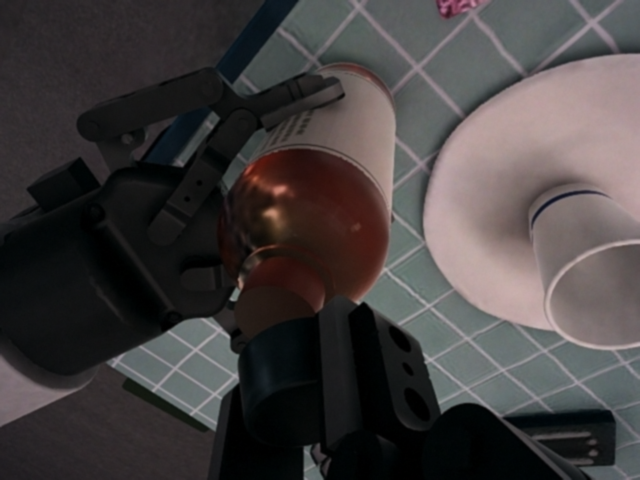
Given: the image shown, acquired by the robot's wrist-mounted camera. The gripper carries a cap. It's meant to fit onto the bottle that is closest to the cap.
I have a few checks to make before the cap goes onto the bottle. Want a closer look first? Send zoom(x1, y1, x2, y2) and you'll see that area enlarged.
zoom(220, 220, 460, 460)
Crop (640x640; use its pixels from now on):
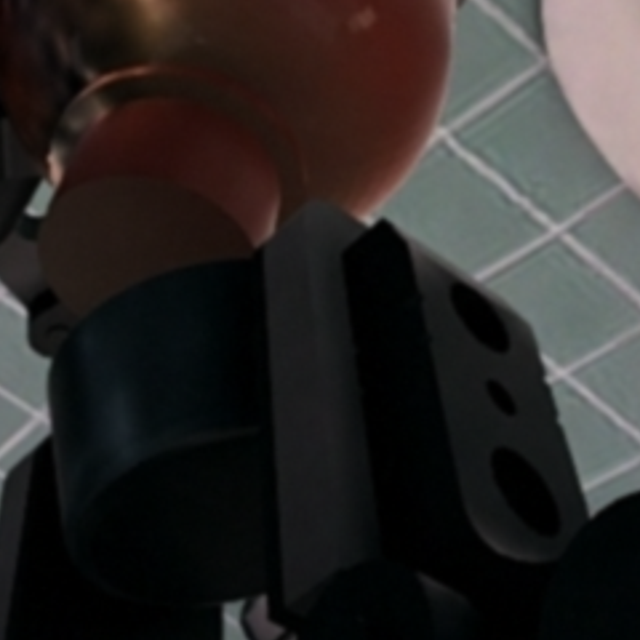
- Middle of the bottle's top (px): (147, 266)
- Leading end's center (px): (210, 364)
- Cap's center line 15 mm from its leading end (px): (242, 509)
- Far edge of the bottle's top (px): (127, 342)
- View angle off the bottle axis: 45°
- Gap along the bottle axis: 17.1 mm
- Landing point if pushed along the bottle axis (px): (241, 242)

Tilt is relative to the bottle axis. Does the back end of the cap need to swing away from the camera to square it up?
No

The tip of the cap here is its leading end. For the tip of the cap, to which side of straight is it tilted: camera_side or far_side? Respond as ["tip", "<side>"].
["tip", "camera_side"]

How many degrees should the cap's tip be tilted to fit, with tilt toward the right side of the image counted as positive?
22°

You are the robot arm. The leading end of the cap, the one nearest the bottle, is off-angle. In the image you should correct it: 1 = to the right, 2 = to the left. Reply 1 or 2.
1

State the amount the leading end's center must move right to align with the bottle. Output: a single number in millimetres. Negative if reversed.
-8.9

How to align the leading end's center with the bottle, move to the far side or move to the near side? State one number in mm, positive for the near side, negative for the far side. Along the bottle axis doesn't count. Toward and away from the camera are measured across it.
-7.2
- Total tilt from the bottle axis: 23°
